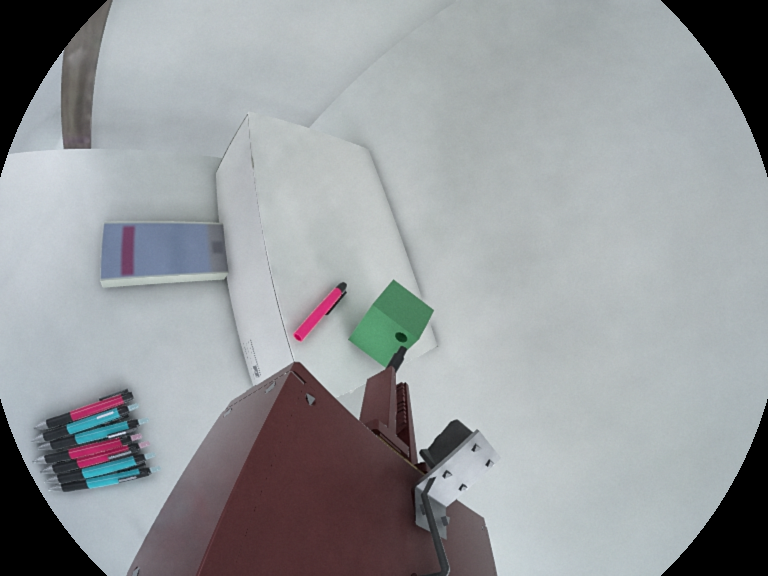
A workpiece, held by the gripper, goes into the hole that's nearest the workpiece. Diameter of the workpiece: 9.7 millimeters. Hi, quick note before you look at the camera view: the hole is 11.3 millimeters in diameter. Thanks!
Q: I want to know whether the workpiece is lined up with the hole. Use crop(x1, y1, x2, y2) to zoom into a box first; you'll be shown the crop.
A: crop(350, 310, 450, 410)
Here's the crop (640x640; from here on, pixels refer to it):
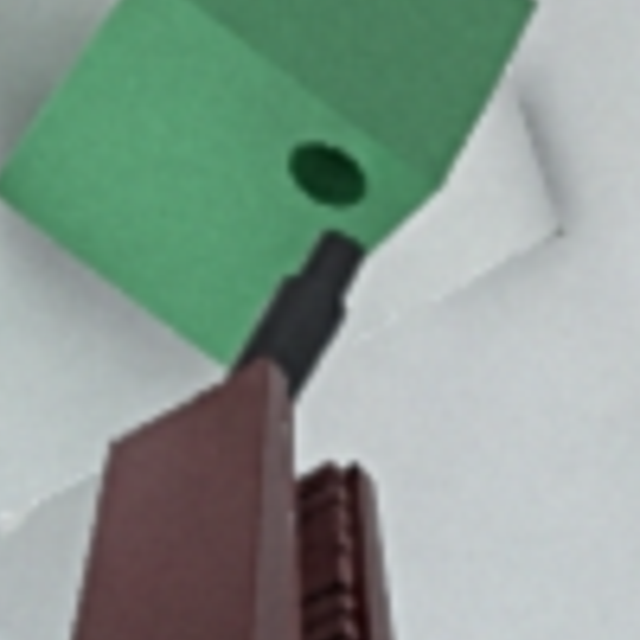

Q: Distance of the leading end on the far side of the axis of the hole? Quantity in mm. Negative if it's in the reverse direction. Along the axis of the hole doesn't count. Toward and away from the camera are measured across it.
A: 0

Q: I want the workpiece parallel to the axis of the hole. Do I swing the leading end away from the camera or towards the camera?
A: away

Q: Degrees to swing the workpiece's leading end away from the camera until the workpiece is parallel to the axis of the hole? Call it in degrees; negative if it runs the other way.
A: +8

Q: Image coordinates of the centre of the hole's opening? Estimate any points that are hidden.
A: (327, 175)

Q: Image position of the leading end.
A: (342, 247)

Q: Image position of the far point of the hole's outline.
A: (313, 200)

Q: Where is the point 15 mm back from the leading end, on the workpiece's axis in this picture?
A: (291, 336)

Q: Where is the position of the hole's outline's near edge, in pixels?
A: (342, 149)

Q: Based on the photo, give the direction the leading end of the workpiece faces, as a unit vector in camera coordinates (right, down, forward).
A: [0.46, -0.60, 0.66]

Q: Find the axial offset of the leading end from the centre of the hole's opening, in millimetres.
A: 9 mm

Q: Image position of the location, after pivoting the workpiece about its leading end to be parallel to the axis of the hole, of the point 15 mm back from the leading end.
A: (295, 328)

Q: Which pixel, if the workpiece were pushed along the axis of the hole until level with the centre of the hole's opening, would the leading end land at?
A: (369, 201)
